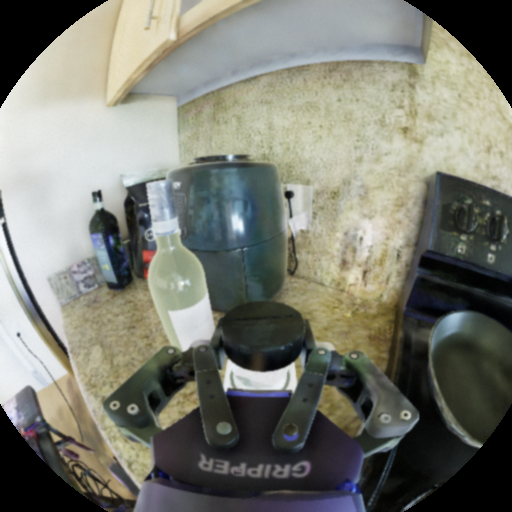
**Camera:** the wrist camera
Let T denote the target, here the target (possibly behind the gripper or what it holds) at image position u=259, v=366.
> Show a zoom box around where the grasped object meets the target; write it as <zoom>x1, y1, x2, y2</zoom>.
<zoom>180, 280, 340, 440</zoom>
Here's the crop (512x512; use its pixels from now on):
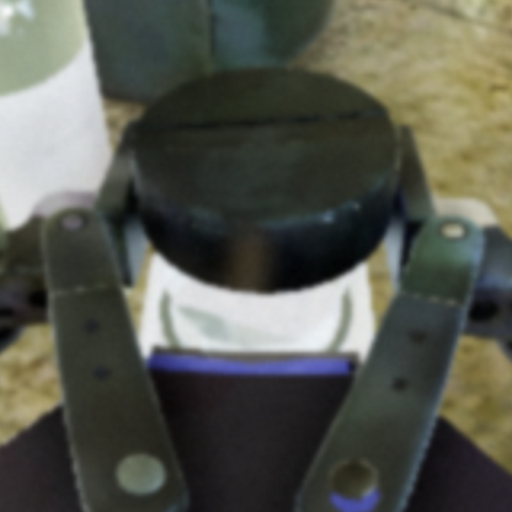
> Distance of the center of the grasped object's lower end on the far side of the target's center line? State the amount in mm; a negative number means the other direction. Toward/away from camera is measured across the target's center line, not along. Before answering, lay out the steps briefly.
Leading end at (266, 201), target at (255, 275)
Gap along the axis ≈ 40.3 mm
Pushed straight on, it lands at (266, 295)
Its miss has a component of 20.1 px towards the camera
Scale that way ≈ 3.04 px/mm
Offset = 20.1 / 3.04 = 6.6 mm
=> -6.6
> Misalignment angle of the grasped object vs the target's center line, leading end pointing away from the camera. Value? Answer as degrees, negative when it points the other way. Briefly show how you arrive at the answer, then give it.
Leading end at (266, 201)
10 mm back along its center line: (265, 166)
If it were straight, that would be at (265, 171)
The difference has a component of 5.1 px away from the camera
At about 3.44 px/mm, that's 5.1 / 3.44 = 1.5 mm
Its rear end leans asin(1.5 / 10) = 9° that way, so its leading end points towards the camera
=> -9
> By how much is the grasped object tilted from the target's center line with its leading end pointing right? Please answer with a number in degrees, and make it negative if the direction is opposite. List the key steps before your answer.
Leading end at (266, 201)
10 mm back along its center line: (265, 166)
If it were straight, that would be at (265, 171)
The difference has a component of 0.0 px left
At about 4.78 px/mm, that's 0.0 / 4.78 = 0.0 mm
Its rear end leans asin(0.0 / 10) = 0° that way
=> 0
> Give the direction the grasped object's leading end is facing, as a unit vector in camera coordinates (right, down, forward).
[0.02, 0.96, 0.30]
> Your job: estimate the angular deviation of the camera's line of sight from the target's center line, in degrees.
33
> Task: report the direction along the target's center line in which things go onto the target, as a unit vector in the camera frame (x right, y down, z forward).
[0.03, 0.90, 0.43]
